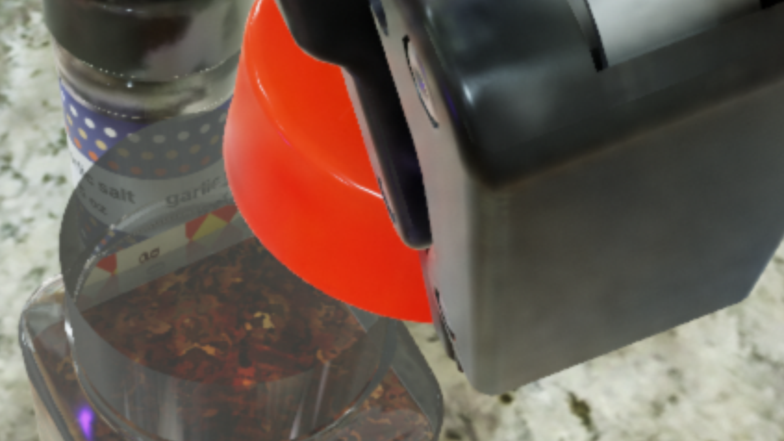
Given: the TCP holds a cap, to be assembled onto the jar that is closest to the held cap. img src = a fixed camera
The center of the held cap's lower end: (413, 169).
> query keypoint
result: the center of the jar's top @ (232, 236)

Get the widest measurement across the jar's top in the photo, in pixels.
343 px
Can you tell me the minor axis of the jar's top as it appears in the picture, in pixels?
277 px
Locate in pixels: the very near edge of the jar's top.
(207, 385)
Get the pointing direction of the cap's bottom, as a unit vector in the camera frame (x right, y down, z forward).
[-0.21, 0.62, 0.75]
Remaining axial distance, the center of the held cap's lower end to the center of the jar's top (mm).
11.4 mm
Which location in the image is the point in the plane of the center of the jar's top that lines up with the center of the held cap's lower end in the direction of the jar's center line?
(404, 216)
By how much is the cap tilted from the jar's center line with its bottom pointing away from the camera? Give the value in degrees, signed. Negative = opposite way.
-3
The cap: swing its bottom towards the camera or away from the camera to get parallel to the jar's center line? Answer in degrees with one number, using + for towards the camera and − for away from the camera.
-3
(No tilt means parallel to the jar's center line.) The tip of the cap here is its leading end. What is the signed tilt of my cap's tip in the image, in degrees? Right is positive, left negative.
-7°
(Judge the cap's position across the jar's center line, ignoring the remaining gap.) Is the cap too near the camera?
No
